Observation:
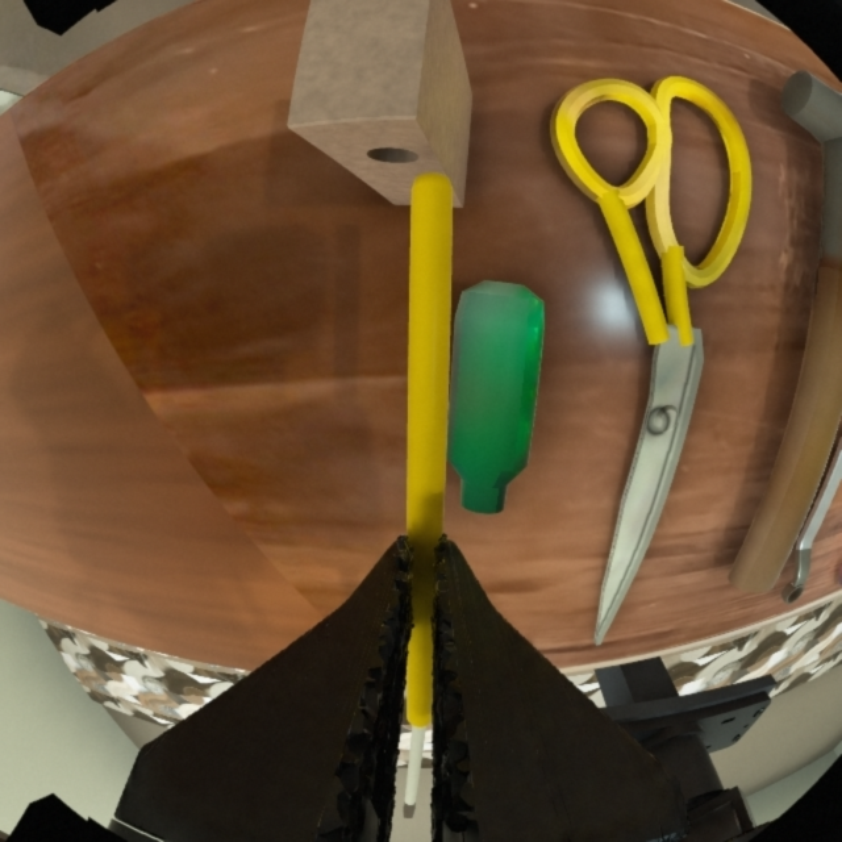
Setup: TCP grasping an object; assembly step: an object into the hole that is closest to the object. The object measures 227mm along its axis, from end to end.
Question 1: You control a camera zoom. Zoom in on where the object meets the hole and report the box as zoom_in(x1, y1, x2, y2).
zoom_in(290, 80, 530, 320)
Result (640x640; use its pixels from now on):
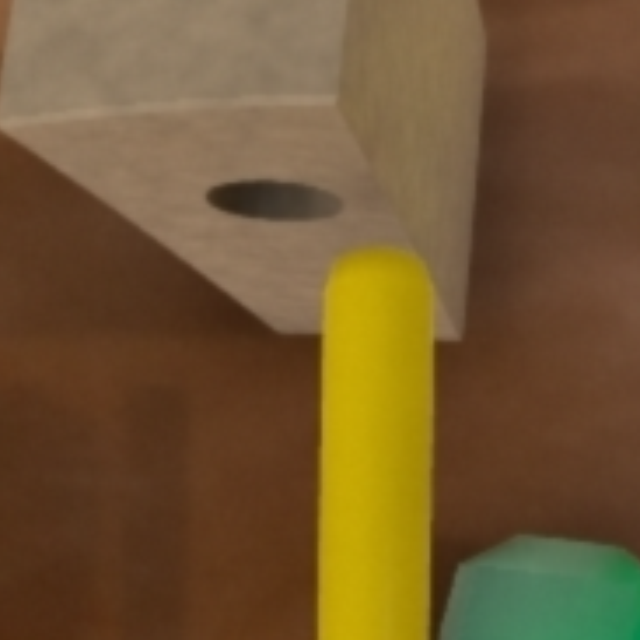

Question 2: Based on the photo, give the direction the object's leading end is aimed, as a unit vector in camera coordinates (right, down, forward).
[0.03, -0.97, -0.24]

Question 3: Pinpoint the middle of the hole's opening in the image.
[274, 201]

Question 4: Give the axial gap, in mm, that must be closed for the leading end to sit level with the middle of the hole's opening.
6 mm

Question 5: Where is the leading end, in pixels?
[380, 254]

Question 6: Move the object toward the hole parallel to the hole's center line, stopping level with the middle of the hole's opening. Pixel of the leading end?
[386, 184]

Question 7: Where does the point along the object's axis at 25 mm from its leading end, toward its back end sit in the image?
[370, 581]

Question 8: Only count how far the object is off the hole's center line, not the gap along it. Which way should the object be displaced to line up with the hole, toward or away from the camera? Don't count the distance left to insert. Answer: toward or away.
away

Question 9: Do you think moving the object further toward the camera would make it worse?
Yes

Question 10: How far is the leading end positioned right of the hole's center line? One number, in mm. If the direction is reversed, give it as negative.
8

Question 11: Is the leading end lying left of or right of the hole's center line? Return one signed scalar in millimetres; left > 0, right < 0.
-8

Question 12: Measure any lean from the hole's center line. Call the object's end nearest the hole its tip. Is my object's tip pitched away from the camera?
Yes.

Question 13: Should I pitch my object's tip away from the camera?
No.

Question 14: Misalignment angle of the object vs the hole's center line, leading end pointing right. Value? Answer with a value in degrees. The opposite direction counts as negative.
-3

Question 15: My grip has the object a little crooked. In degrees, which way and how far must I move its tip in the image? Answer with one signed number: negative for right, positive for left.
-3°
